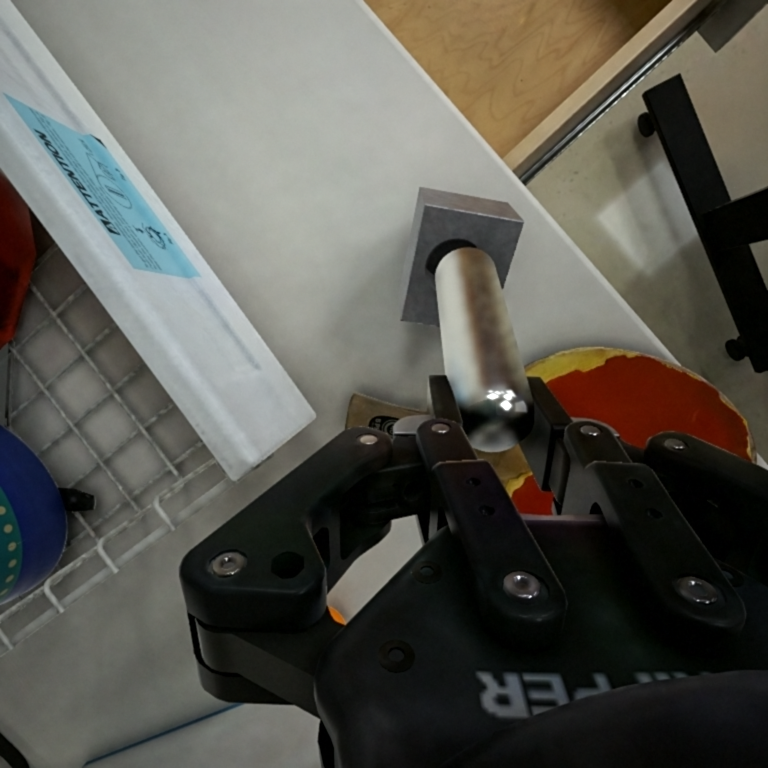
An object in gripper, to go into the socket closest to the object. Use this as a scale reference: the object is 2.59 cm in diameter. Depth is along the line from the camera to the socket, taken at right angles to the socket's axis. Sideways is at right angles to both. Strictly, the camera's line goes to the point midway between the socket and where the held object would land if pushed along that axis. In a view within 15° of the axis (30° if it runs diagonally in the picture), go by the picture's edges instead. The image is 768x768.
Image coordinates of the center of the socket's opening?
(454, 268)
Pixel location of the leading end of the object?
(464, 273)
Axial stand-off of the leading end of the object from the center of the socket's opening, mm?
20.8 mm
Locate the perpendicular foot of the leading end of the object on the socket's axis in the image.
(460, 284)
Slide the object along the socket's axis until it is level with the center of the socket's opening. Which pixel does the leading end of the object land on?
(458, 257)
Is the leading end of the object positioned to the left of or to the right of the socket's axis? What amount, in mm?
right, 3.5 mm
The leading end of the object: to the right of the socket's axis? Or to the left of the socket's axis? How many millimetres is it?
right, 3.5 mm
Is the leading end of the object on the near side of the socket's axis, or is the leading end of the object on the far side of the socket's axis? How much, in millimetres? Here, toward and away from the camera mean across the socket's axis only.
near side, 4.2 mm
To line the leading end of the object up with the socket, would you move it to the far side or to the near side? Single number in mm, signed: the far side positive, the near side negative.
+4.2
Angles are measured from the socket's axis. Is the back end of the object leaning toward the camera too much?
No
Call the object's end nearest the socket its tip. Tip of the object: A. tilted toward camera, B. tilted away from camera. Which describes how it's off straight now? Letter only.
A
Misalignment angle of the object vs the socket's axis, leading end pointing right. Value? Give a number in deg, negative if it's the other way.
+5
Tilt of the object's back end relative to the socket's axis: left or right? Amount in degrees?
left, 5°
